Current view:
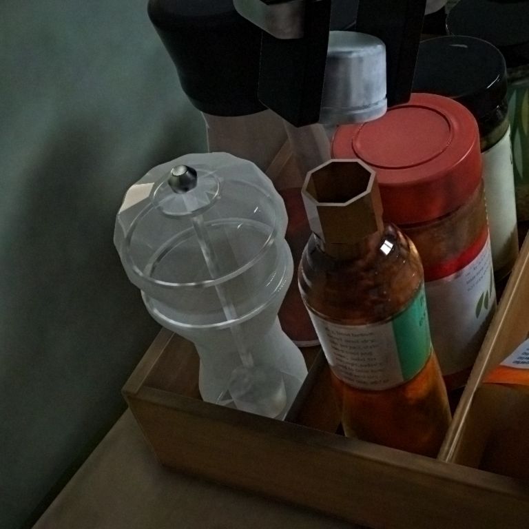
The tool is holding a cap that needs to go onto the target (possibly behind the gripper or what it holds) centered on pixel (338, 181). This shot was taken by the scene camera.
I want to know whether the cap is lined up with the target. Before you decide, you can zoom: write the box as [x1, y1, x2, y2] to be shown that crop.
[180, 10, 480, 310]
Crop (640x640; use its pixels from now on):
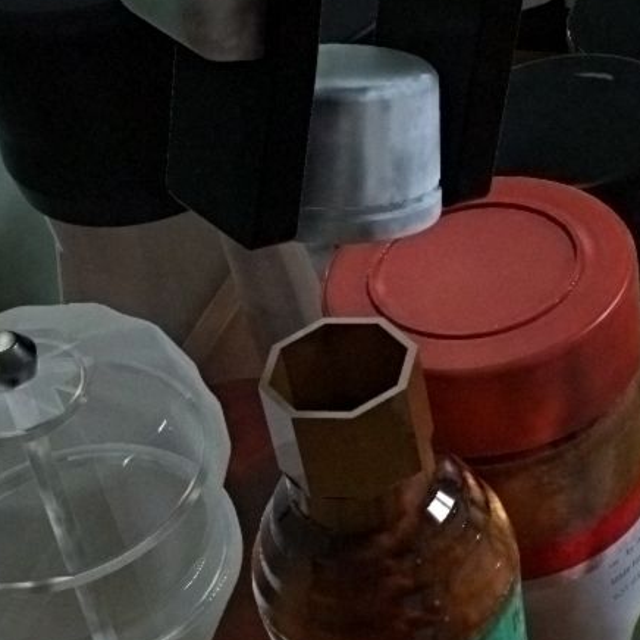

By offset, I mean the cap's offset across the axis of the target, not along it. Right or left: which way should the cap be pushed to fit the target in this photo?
It should be pushed to the left.

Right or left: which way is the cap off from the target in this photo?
It's off to the right.

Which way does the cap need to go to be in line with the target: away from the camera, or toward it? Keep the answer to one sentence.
It needs to go away from the camera.

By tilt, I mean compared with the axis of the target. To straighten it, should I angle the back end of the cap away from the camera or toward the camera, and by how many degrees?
Toward the camera, 17 degrees

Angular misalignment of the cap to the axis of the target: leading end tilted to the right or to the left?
Left

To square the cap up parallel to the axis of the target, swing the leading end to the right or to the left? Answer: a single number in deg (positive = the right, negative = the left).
+13

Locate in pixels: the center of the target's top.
[338, 366]

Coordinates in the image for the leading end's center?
[333, 211]

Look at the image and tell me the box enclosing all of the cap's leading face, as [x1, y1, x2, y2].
[226, 180, 440, 245]

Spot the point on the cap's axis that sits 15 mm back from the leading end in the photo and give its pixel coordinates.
[335, 103]

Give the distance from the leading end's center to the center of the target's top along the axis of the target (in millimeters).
30

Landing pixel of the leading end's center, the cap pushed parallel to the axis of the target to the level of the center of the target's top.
[368, 375]

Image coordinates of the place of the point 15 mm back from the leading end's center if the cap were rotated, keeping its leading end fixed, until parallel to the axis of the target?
[313, 120]

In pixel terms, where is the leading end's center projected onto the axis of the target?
[301, 203]
